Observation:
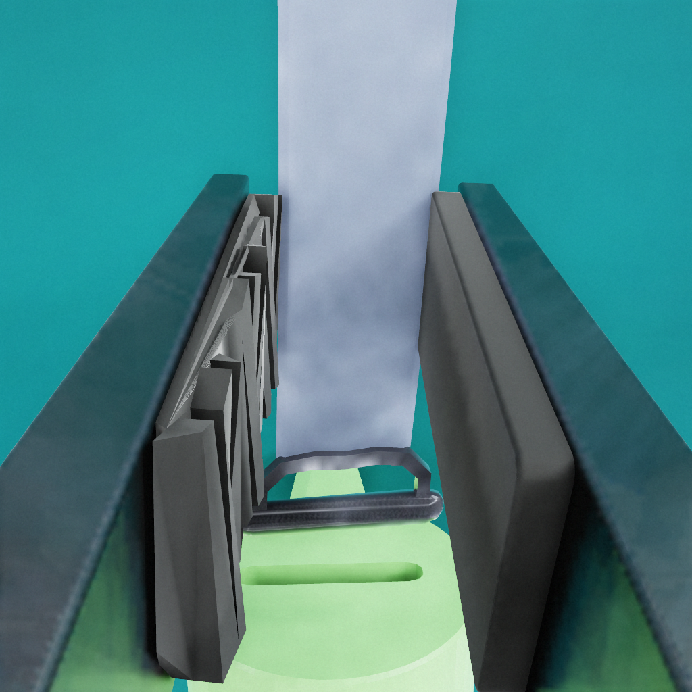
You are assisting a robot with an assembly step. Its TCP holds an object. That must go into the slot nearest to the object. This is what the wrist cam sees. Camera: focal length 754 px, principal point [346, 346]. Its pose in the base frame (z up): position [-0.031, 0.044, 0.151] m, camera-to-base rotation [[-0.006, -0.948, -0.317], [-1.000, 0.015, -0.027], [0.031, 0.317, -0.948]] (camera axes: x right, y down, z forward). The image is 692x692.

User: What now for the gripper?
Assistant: Swing the object's tail end 10° to the far side, pivoting on its leading end. Turn it 4° clockwise, as seen from its tail end. Shift the object 1.5 mm left and 12.2 mm to the far side. Then guide it straight in.

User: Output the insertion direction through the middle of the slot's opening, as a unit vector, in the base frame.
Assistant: [-1.00, 0.00, 0.00]

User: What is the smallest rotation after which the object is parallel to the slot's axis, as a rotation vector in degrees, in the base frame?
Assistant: [0, 10, 0]

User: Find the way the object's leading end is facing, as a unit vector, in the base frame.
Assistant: [-0.99, -0.01, -0.17]

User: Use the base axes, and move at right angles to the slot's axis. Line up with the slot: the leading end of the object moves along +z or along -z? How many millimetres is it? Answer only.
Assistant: -z, 12.2 mm
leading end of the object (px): [340, 526]
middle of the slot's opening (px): [330, 573]
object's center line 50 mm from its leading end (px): [334, 144]
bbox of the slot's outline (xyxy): [236, 562, 422, 585]
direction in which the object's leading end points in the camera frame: [0.01, 0.88, 0.47]
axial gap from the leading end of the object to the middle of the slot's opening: 15.9 mm
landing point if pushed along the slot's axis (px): [341, 626]
